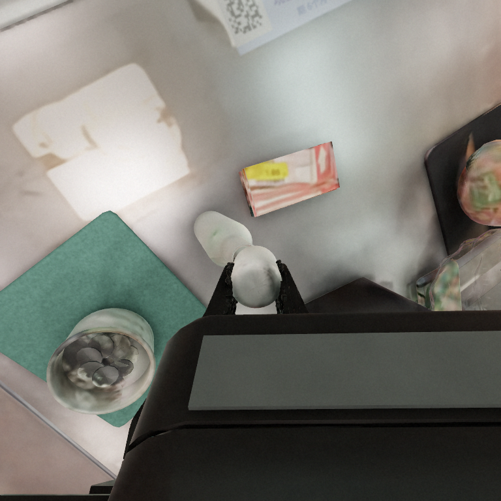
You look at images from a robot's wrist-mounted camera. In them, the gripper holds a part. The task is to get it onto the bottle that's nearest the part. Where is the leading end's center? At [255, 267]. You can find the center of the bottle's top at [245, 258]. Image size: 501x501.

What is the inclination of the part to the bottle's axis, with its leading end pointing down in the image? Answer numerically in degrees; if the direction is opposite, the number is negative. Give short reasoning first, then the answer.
Leading end at [255, 267]
20 mm back along its center line: [255, 280]
If it were straight, that would be at [269, 279]
The difference has a component of 0.8 px down in the image
At about 2.04 px/mm, that's 0.8 / 2.04 = 0.4 mm
Its back end leans asin(0.4 / 20) = 1° that way, so its leading end points up in the image
So: -1

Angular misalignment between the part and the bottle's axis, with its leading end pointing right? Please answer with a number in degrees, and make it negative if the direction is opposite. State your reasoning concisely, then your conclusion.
Leading end at [255, 267]
20 mm back along its center line: [255, 280]
If it were straight, that would be at [269, 279]
The difference has a component of 12.7 px left
At about 2.04 px/mm, that's 12.7 / 2.04 = 6.2 mm
Its back end leans asin(6.2 / 20) = 18° that way, so its leading end points right
So: 18

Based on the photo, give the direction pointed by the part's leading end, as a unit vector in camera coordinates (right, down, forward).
[0.01, -0.26, 0.97]

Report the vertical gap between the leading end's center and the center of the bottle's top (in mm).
20.0

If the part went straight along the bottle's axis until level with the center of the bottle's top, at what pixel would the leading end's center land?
[244, 257]

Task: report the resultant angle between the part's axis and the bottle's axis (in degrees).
18
